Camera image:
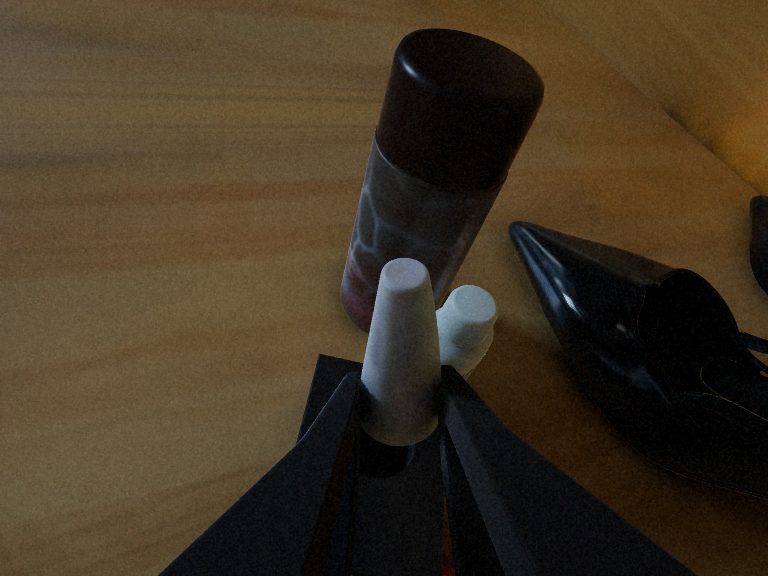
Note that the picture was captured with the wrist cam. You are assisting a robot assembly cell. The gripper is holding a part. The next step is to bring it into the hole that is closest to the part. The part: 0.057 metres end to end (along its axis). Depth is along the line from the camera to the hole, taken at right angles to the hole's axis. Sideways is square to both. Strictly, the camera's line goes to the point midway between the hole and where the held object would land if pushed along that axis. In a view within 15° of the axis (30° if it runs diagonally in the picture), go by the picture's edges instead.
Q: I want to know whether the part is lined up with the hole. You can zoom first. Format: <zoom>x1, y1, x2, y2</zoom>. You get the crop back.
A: <zoom>240, 160, 600, 520</zoom>
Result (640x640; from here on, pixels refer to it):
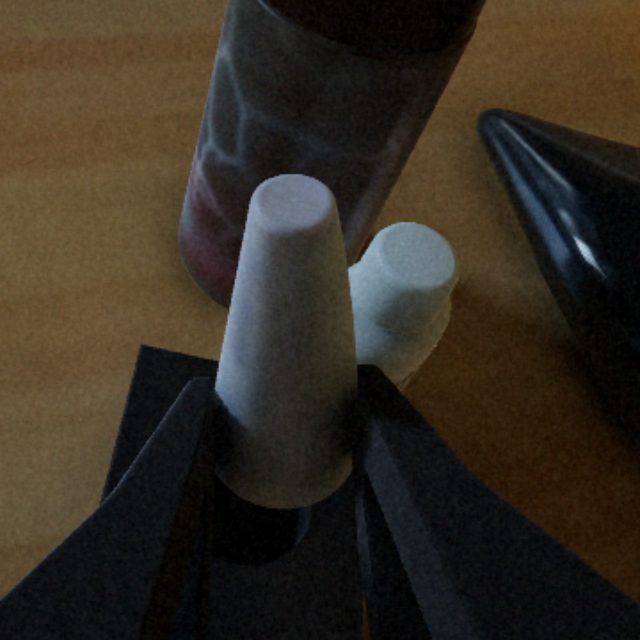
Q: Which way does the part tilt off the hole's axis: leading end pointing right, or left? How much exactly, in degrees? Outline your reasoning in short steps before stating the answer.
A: Leading end at (281, 441)
50 mm back along its center line: (291, 240)
If it were straight, that would be at (387, 254)
The difference has a component of 90.4 px left
At about 9.21 px/mm, that's 90.4 / 9.21 = 9.8 mm
Its top leans asin(9.8 / 50) = 11° that way, so its leading end points right
Answer: 11° right
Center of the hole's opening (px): (244, 497)
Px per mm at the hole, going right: 5.8
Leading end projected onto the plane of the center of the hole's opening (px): (254, 489)
